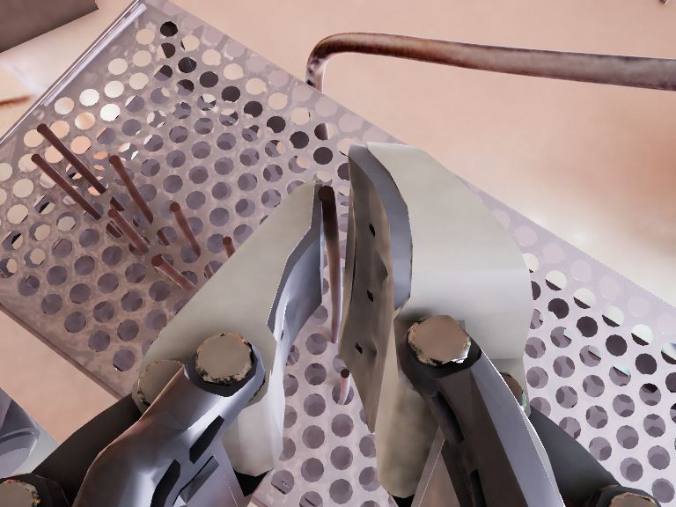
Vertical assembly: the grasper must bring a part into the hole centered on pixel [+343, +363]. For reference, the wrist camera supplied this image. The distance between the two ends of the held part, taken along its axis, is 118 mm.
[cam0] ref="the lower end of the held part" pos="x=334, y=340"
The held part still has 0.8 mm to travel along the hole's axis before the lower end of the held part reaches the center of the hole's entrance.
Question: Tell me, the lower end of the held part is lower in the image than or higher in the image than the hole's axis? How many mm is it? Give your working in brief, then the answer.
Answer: Leading end at x=334, y=340, hole at x=343, y=363
Gap along the axis ≈ 0.8 mm
Pushed straight in, it lands at x=334, y=340
Its miss has a component of 22.8 px up in the image
Scale that way ≈ 2.75 px/mm
Offset = 22.8 / 2.75 = 8.3 mm
So: 8.3 mm higher

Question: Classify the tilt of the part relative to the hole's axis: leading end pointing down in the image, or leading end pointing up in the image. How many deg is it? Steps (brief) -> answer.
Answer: Leading end at x=334, y=340
50 mm back along its center line: x=332, y=300
If it were straight, that would be at x=334, y=310
The difference has a component of 10.1 px up in the image
At about 3.41 px/mm, that's 10.1 / 3.41 = 3.0 mm
Its rear end leans asin(3.0 / 50) = 3° that way, so its leading end points down in the image
So: 3° down

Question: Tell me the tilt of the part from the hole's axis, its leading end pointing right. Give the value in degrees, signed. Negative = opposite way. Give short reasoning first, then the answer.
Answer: Leading end at x=334, y=340
50 mm back along its center line: x=332, y=300
If it were straight, that would be at x=334, y=310
The difference has a component of 2.4 px left
At about 3.49 px/mm, that's 2.4 / 3.49 = 0.7 mm
Its rear end leans asin(0.7 / 50) = 1° that way, so its leading end points right
So: +1
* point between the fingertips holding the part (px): x=331, y=190
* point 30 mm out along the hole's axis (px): x=344, y=350
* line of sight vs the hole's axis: 8°
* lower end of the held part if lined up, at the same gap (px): x=343, y=362
